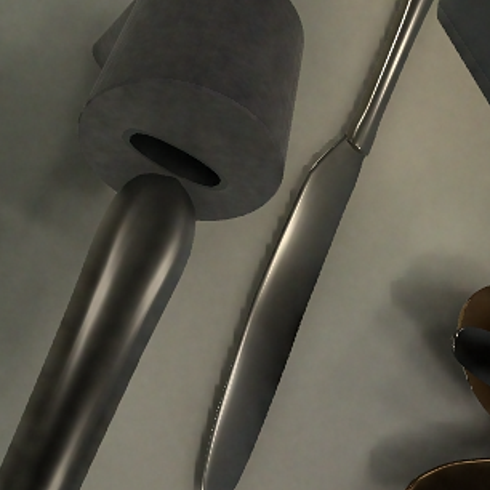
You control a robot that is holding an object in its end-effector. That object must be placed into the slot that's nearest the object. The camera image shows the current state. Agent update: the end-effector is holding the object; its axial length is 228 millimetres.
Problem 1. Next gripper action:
Tilt the object's back end 4° right, pivoting on its leading end. Move the object 3 mm towards the camera. Then push it straight in.
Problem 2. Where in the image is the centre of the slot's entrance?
(175, 160)
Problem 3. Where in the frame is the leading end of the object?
(170, 182)
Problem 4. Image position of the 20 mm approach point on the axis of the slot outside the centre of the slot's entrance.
(145, 252)
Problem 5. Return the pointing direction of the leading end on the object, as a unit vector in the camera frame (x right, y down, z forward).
[0.35, -0.73, 0.59]
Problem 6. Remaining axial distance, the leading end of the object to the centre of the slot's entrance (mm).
3 mm
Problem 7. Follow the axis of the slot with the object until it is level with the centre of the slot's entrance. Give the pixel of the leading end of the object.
(174, 169)
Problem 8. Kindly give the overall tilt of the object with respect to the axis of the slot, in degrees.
4°
